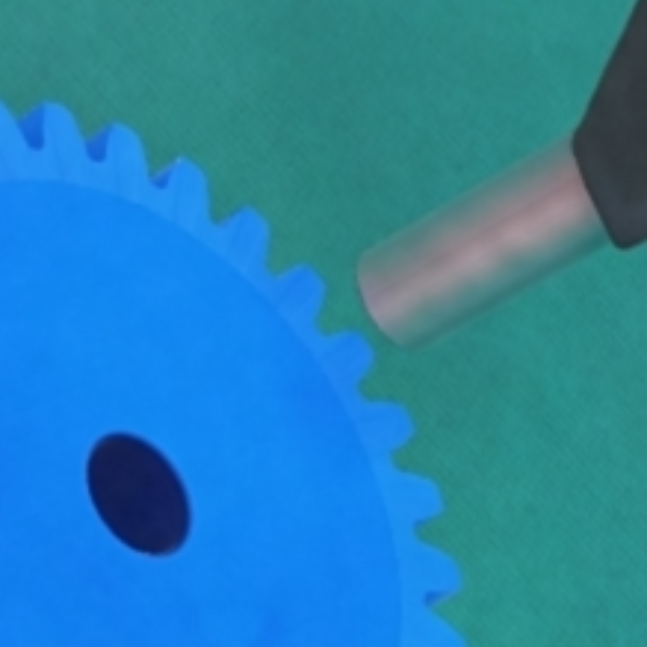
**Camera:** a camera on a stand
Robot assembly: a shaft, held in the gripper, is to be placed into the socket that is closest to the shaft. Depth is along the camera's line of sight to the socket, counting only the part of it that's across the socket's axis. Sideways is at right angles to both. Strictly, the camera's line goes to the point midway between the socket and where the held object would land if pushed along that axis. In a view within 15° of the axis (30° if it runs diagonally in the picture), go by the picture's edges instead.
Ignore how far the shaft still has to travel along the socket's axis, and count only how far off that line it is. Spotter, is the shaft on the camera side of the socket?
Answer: No

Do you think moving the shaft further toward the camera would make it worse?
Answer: No

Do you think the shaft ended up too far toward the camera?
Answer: No

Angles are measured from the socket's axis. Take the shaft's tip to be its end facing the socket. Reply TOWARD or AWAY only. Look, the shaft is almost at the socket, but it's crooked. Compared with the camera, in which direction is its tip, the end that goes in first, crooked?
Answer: TOWARD

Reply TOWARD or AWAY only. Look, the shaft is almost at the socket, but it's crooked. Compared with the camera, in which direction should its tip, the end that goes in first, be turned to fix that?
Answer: AWAY

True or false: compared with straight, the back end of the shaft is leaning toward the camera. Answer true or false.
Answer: false

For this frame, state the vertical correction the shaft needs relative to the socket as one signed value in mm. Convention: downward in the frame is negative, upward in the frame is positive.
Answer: -3 mm
